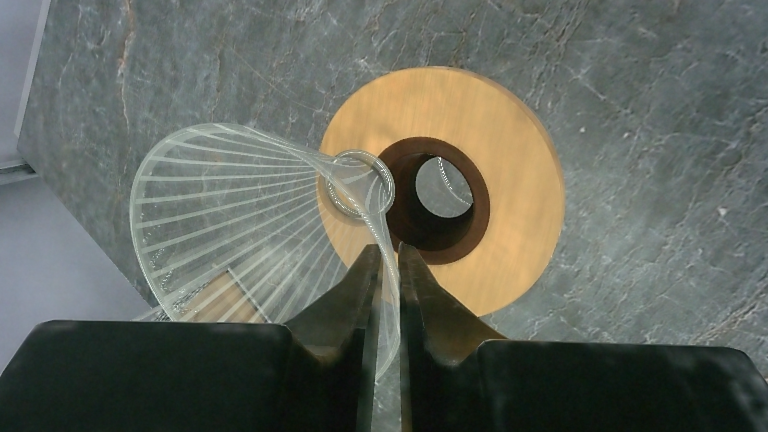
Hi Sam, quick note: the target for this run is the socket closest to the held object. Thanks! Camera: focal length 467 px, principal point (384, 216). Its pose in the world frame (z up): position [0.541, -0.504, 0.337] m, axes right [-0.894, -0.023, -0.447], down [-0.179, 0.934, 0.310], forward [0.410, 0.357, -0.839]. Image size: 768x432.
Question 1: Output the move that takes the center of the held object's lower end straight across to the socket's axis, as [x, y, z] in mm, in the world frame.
[-24.0, 9.7, 0.0]
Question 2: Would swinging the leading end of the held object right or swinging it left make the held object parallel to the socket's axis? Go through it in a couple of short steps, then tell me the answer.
Leading end at (360, 184)
50 mm back along its center line: (302, 236)
If it were straight, that would be at (291, 220)
The difference has a component of 9.6 px right
At about 2.34 px/mm, that's 9.6 / 2.34 = 4.1 mm
Its back end leans asin(4.1 / 50) = 5° that way, so its leading end points left
Final answer: Right
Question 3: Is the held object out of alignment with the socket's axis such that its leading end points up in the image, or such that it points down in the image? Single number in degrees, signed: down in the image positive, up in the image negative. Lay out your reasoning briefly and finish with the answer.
Leading end at (360, 184)
50 mm back along its center line: (302, 236)
If it were straight, that would be at (291, 220)
The difference has a component of 14.1 px down in the image
At about 2.62 px/mm, that's 14.1 / 2.62 = 5.4 mm
Its back end leans asin(5.4 / 50) = 6° that way, so its leading end points up in the image
Final answer: -6
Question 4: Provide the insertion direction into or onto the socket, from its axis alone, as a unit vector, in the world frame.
[0.00, 0.00, -1.00]
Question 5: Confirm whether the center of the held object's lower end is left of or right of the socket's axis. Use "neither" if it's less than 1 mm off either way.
Left
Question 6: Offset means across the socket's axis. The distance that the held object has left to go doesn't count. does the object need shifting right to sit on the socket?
yes
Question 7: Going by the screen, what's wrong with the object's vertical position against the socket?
It's high
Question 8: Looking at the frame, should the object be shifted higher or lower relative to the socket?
Lower
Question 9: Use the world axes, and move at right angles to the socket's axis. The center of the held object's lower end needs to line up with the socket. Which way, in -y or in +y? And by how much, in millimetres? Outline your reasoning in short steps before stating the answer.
Move right ≈ 23.8 mm, along [-1.00, -0.03, 0.00]
Move down in the image ≈ 10.3 mm, along [-0.03, 1.00, 0.00]
y: 23.8 × -0.03 + 10.3 × 1.0 = 9.6 mm
Final answer: 9.6 mm +y
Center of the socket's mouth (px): (423, 203)
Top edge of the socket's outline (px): (425, 153)
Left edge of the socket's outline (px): (378, 196)
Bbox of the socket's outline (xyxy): [379, 153, 472, 250]
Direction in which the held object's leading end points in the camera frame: [0.37, -0.42, 0.83]
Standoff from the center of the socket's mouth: 16.7 mm
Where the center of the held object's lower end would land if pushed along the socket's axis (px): (377, 175)
